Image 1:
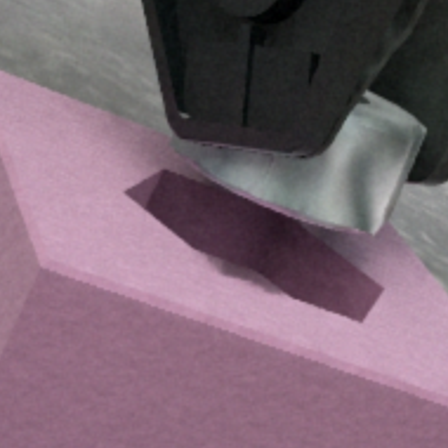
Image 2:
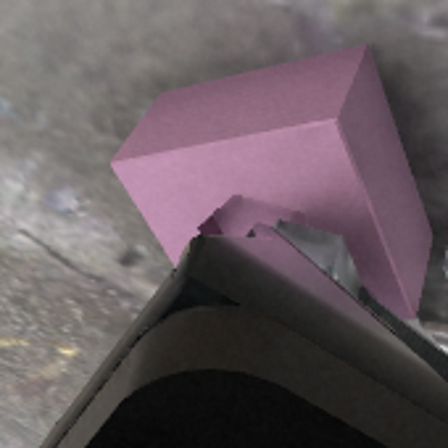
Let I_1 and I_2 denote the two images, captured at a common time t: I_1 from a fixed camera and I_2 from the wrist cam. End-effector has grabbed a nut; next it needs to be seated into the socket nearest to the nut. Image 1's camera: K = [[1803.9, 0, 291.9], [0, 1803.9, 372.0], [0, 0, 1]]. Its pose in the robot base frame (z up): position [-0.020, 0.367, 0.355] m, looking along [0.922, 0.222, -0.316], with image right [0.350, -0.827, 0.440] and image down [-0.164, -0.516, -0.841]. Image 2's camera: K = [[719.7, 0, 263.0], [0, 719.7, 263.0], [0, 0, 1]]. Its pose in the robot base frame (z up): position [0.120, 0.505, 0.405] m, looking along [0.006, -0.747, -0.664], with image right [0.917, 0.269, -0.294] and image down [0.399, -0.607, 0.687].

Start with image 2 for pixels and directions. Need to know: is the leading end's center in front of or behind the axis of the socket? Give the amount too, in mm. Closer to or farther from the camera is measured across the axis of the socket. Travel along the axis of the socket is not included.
2.5 mm in front

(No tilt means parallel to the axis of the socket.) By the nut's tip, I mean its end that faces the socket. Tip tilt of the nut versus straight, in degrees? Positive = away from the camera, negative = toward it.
+5°

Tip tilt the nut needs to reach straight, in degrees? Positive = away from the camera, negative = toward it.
-5°

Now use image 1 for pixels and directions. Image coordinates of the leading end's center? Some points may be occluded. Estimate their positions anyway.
[279, 190]

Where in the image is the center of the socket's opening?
[258, 242]

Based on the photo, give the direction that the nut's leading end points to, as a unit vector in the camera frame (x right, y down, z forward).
[-0.37, 0.89, 0.27]

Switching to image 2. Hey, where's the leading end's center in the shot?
[302, 265]

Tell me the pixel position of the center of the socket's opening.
[262, 247]

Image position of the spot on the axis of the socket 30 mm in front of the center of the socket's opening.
[205, 376]

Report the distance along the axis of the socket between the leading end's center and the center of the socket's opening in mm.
2.7 mm

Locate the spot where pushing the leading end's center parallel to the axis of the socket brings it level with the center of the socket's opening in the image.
[306, 255]

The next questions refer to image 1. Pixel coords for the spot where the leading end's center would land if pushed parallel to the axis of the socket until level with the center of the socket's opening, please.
[265, 217]
